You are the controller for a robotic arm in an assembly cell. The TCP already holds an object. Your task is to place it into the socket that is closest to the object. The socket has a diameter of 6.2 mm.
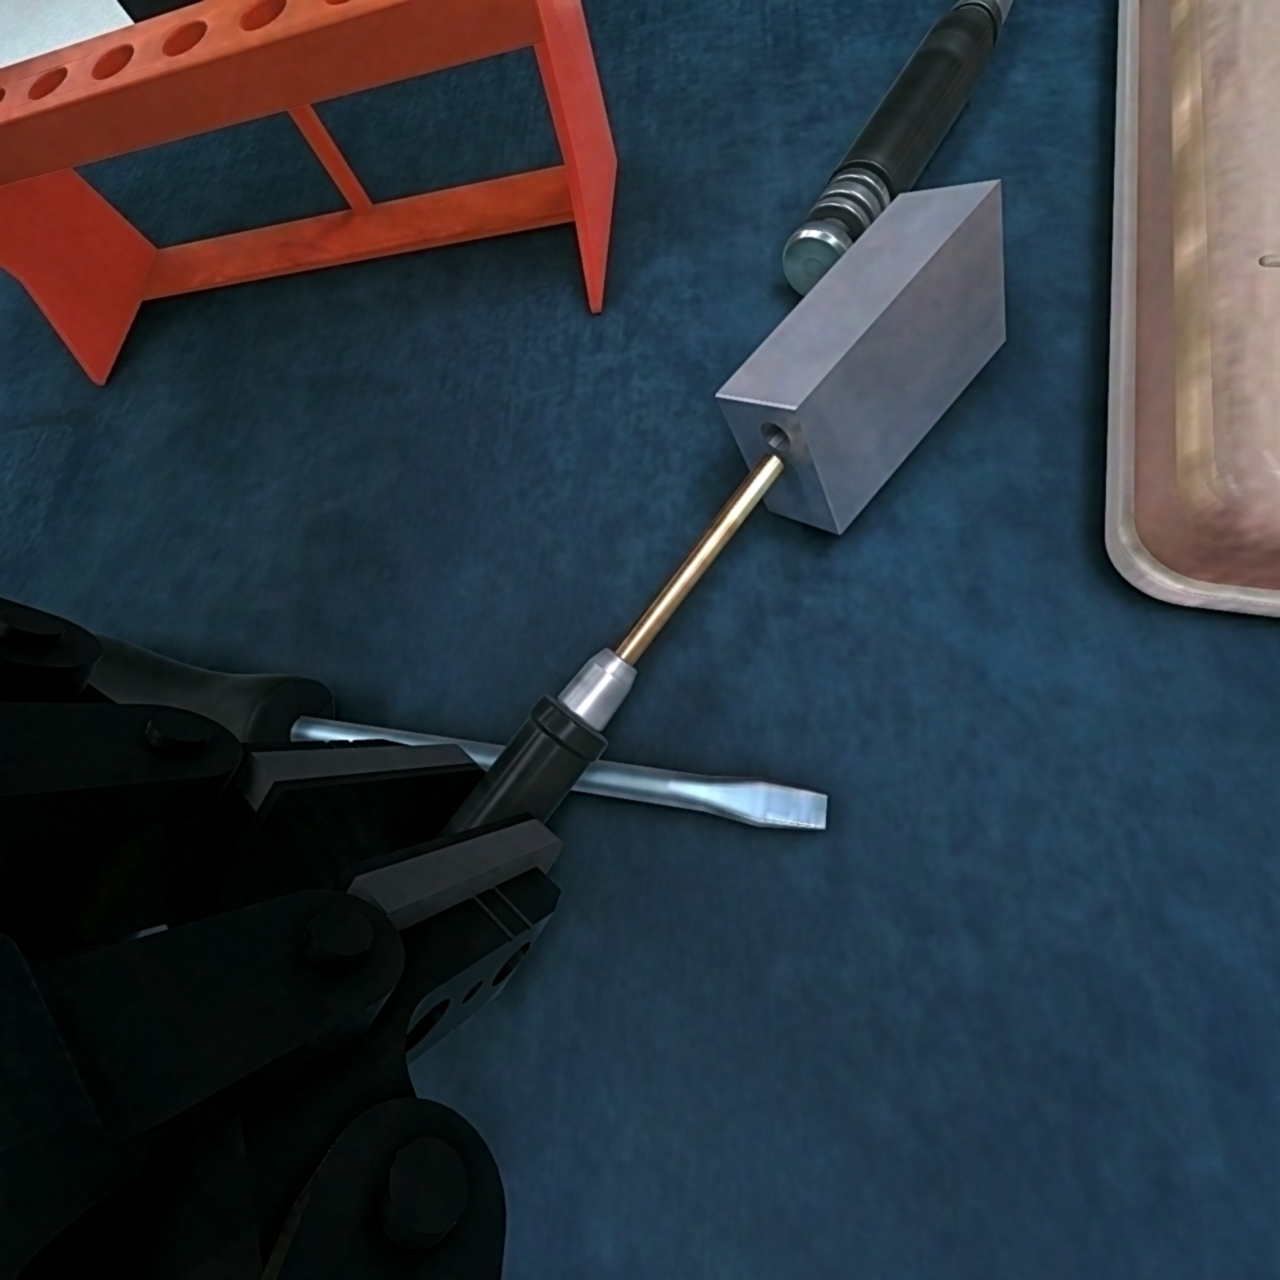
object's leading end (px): x=776, y=457
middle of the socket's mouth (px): x=775, y=436
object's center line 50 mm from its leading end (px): x=600, y=686
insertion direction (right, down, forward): [0.66, -0.75, 0.11]
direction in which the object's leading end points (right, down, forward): [0.61, -0.79, 0.09]
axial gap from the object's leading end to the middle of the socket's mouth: 1.3 mm
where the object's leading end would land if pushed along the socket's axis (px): x=781, y=452

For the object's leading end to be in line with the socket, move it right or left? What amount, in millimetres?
left, 2.5 mm

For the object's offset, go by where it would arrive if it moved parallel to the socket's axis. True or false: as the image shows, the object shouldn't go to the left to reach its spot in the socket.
False

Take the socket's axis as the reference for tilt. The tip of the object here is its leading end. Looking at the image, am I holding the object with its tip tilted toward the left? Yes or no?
Yes

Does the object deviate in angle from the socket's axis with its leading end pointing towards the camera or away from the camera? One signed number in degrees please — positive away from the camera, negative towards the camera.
-1.2

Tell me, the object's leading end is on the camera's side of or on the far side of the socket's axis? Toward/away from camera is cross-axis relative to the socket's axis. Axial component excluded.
far side

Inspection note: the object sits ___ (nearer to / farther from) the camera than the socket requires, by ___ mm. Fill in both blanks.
Farther from, 2.4 mm
